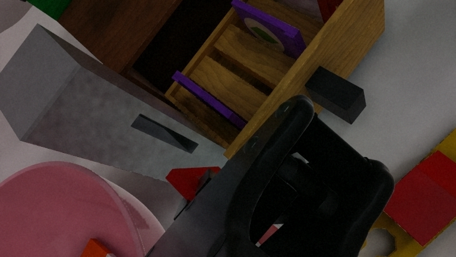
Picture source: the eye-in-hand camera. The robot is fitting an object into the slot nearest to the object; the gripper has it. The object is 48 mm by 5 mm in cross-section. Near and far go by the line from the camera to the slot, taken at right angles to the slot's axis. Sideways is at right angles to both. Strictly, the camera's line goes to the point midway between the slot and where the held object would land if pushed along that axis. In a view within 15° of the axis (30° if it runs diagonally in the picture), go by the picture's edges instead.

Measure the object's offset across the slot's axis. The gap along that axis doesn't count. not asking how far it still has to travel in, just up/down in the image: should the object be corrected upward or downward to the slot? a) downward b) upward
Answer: b
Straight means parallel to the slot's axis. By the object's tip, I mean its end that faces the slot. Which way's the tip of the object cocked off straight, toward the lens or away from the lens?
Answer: Toward
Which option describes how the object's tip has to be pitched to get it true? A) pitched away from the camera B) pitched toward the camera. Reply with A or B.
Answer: A
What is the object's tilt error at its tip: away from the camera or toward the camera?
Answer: The tip is off by 13° toward the camera.
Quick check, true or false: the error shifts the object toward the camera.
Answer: False
